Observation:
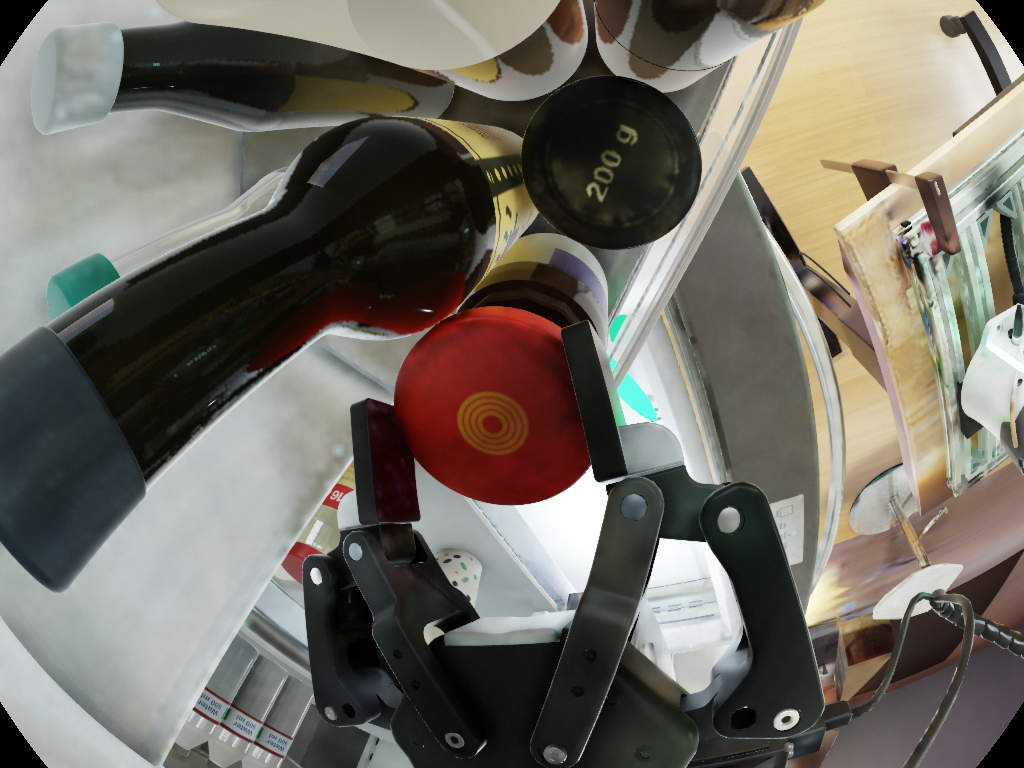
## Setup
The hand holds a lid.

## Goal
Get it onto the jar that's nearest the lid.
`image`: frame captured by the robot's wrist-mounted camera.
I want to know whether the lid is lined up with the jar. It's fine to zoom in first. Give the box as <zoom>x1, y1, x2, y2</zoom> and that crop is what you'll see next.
<zoom>350, 100, 720, 470</zoom>
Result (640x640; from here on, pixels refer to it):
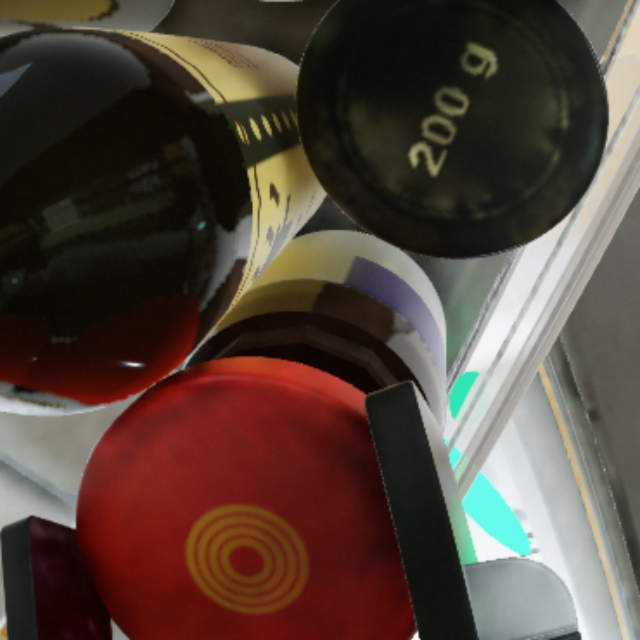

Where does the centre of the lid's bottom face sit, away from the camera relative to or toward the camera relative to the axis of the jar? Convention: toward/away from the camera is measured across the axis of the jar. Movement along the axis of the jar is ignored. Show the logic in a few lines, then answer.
Leading end at (260, 530), jar at (292, 455)
Gap along the axis ≈ 37.5 mm
Pushed straight on, it lands at (301, 435)
Its miss has a component of 21.7 px toward the camera
Scale that way ≈ 3.84 px/mm
Offset = 21.7 / 3.84 = 5.7 mm
Answer: Toward

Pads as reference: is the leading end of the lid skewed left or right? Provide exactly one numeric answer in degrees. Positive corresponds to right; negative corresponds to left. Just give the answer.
0

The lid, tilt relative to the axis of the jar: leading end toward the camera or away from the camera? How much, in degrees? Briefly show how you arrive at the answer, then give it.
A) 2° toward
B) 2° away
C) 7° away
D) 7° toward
If it were straight, the lid would be seen about 38° from end-on
It's seen about 31° from end-on
Its back end leans 38 - 31 = 7° toward the camera, so its leading end points away from the camera
Answer: C
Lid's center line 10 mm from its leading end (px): (247, 558)
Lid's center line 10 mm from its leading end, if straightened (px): (246, 564)
